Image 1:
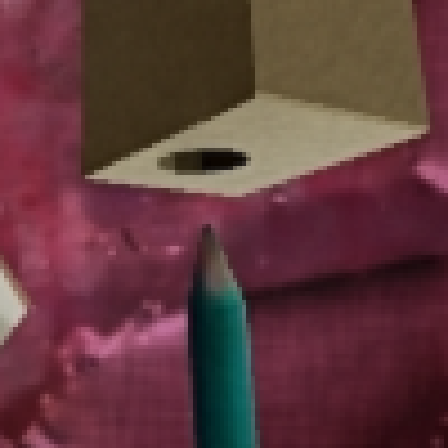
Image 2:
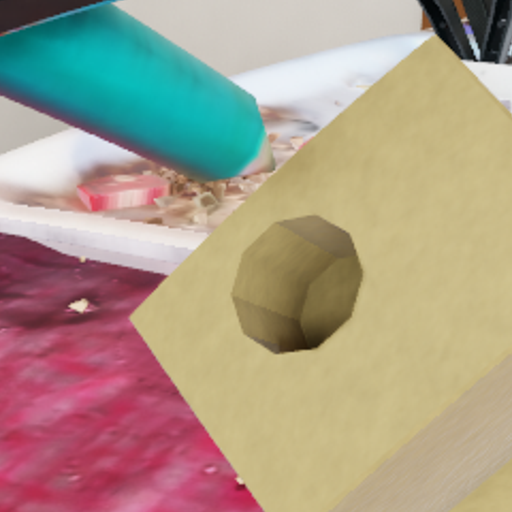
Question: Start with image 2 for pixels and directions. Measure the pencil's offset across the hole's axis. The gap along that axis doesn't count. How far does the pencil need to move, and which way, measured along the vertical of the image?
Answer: 7.2 mm toward the bottom
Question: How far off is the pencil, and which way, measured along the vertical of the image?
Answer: 7.2 mm toward the top
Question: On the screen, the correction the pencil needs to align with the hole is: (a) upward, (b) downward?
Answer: (b) downward
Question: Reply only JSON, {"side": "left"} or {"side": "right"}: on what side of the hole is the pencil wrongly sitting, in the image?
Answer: {"side": "right"}
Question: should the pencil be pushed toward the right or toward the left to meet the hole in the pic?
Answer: toward the left
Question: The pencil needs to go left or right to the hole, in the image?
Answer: Left
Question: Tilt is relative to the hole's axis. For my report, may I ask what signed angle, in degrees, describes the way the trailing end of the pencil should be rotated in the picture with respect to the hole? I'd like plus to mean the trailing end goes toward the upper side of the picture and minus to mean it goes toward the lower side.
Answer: +3°
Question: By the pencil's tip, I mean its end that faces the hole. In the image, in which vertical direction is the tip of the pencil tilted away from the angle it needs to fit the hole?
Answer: Up
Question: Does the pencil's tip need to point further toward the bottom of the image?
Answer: Yes
